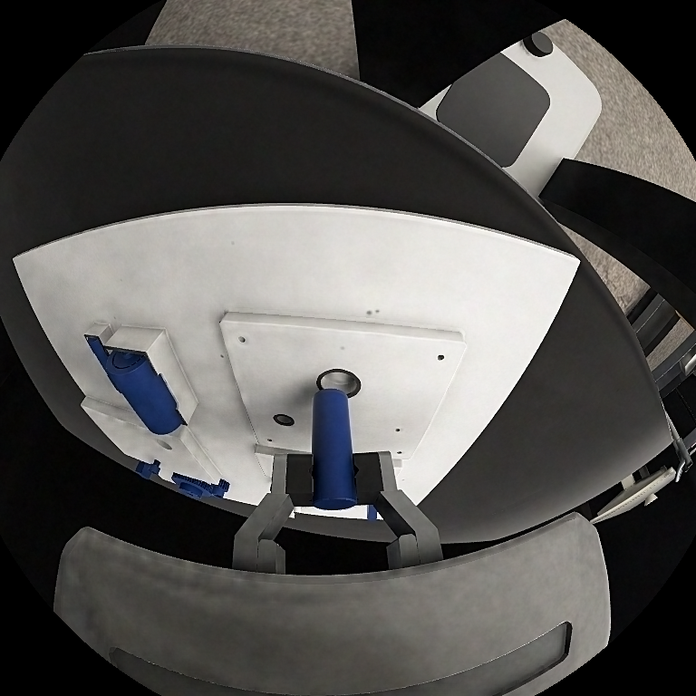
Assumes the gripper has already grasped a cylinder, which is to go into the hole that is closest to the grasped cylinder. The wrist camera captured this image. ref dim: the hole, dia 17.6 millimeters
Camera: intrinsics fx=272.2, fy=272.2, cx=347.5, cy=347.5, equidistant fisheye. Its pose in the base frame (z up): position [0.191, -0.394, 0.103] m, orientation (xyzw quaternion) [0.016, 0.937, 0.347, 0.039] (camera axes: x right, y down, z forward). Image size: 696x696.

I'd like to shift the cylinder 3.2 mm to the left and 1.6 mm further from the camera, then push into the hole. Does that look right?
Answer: Not yet. That move goes the wrong way. Tilt the cylinder's back end 7° to the left, pivoting on its leading end. Shift the cylinder 3.2 mm to the right and 1.6 mm further from the camera. Then slide it straight in.
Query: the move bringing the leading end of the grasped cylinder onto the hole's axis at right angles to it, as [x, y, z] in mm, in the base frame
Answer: [-2.8, 2.1, 0.0]
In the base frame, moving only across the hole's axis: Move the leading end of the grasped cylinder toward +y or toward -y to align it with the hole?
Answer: +y
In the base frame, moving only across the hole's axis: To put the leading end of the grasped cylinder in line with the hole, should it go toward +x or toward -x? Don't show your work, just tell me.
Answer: -x
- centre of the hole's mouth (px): (338, 384)
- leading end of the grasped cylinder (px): (330, 398)
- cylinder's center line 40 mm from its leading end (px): (333, 480)
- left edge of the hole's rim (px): (320, 382)
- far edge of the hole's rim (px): (337, 396)
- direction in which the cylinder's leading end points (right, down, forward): [-0.07, -0.66, 0.75]
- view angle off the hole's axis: 49°
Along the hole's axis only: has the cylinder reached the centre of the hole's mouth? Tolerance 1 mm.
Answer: no
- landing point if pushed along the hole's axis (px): (332, 381)
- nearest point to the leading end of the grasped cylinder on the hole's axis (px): (336, 401)
